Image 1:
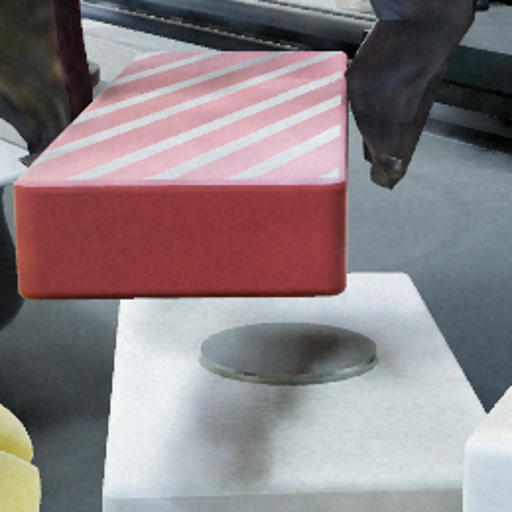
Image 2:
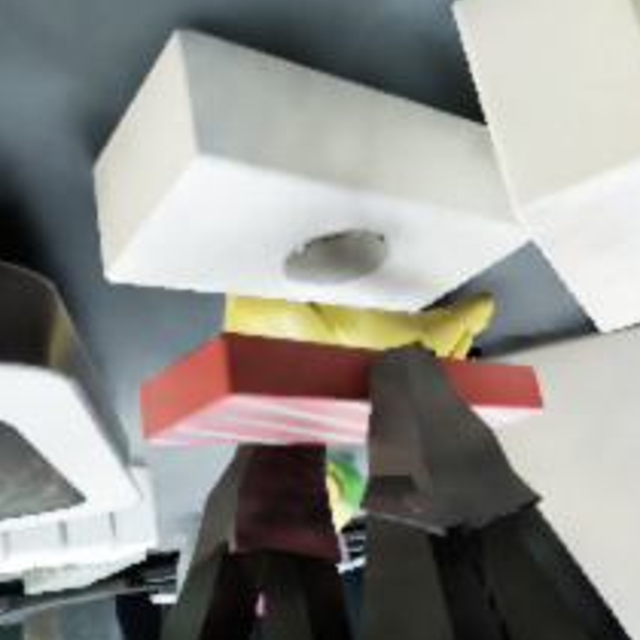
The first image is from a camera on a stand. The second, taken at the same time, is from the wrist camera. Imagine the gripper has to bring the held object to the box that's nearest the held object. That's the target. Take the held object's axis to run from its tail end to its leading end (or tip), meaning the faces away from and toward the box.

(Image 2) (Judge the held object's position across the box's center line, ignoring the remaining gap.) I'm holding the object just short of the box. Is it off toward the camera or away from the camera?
It's off away from the camera.
